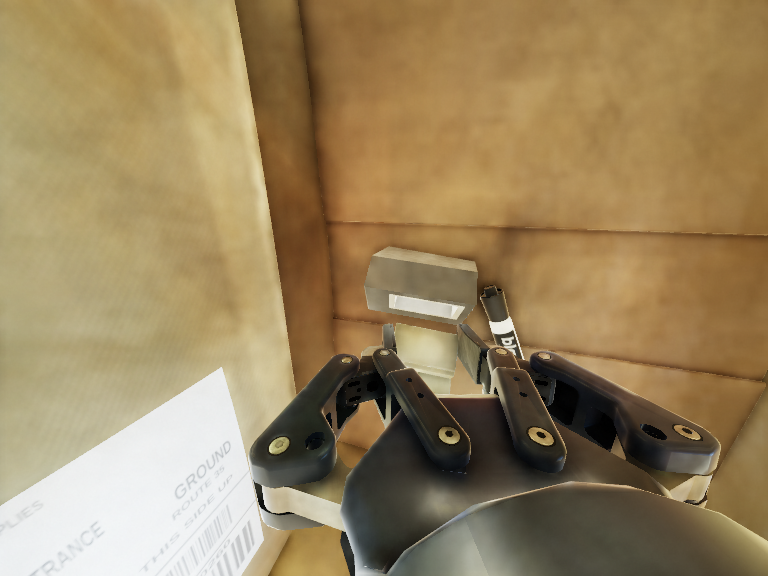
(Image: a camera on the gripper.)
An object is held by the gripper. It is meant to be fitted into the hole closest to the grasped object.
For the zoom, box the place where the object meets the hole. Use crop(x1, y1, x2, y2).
crop(370, 270, 520, 420)
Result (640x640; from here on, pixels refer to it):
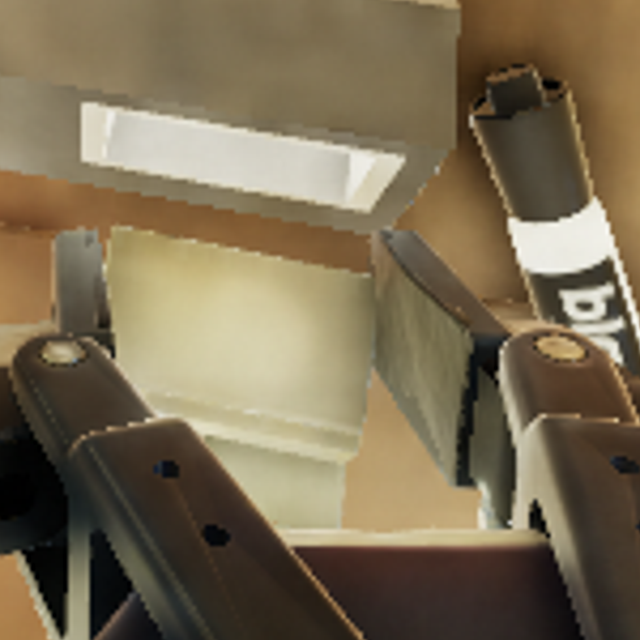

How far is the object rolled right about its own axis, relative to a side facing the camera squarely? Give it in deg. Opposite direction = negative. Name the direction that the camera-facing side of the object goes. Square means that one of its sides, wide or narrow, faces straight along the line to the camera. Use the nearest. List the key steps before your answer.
Across its leading end, its midline runs from (110, 241) to (369, 293)
Square to the camera, that would run from (110, 245) to (371, 289)
So it's rolled about 5° right
=> 5

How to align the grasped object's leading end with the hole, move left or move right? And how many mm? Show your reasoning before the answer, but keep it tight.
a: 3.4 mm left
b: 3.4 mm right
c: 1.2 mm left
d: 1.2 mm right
Leading end at (238, 267), hole at (231, 159)
Gap along the axis ≈ 18.2 mm
Pushed straight in, it lands at (250, 167)
Its miss has a component of 19.7 px right
Scale that way ≈ 5.87 px/mm
Offset = 19.7 / 5.87 = 3.4 mm
=> a
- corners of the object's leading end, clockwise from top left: (112, 221), (384, 275), (354, 309), (108, 259)
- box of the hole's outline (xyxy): [103, 111, 376, 203]
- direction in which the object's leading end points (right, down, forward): [0.21, -0.86, 0.46]
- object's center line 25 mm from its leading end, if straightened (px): (219, 420)
